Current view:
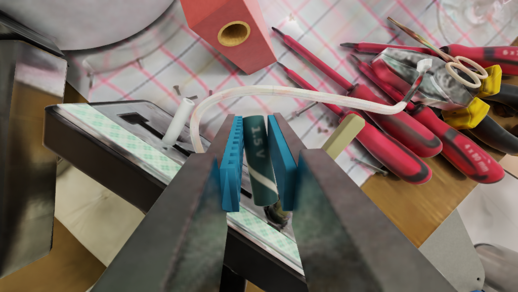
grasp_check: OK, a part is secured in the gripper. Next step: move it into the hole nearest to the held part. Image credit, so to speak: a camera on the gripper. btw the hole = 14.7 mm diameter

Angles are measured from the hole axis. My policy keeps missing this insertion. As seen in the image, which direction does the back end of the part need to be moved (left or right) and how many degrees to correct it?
Right, 8 degrees
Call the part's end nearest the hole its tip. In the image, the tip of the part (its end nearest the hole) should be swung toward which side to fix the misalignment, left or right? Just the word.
left
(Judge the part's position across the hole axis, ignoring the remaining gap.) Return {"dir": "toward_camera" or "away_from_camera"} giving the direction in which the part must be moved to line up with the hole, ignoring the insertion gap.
{"dir": "toward_camera"}
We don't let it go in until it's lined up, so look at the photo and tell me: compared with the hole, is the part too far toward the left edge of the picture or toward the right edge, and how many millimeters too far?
Toward the left edge, 5.1 mm
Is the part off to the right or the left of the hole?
It's off to the left.
